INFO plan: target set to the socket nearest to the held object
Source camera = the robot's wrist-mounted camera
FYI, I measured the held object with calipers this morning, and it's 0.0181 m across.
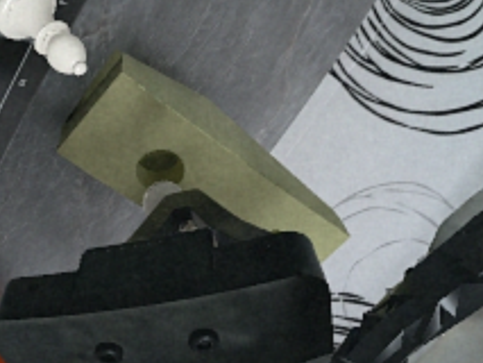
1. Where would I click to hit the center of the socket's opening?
[160, 171]

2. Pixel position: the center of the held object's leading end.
[160, 199]

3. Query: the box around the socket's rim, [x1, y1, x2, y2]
[135, 149, 184, 191]

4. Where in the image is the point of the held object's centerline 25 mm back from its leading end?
[191, 221]

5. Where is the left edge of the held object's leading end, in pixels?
[141, 205]

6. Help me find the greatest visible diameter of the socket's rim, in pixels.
49 px

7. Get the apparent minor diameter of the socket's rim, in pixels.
42 px

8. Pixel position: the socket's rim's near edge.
[157, 149]

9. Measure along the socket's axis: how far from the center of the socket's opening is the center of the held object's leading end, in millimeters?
6.4 mm

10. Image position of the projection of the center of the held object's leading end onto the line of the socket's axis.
[161, 179]

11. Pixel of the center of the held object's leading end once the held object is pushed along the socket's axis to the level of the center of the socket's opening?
[159, 191]

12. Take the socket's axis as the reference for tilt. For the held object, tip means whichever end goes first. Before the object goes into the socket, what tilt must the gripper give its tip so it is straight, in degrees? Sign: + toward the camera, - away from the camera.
+8°

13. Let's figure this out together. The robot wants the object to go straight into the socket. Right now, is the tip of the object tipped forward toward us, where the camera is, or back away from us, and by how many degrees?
Back away from us, 8 degrees.

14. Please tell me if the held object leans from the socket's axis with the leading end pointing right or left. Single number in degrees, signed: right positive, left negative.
-26

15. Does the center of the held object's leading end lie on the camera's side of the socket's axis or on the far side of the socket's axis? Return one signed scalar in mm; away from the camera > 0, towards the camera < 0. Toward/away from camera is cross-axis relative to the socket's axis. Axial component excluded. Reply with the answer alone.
10.2

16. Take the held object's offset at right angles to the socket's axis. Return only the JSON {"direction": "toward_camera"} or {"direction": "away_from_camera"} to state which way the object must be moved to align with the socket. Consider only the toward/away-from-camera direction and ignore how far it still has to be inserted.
{"direction": "toward_camera"}

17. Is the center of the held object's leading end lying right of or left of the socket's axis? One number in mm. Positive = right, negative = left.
-1.4

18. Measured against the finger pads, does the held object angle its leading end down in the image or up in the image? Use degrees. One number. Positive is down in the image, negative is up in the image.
1
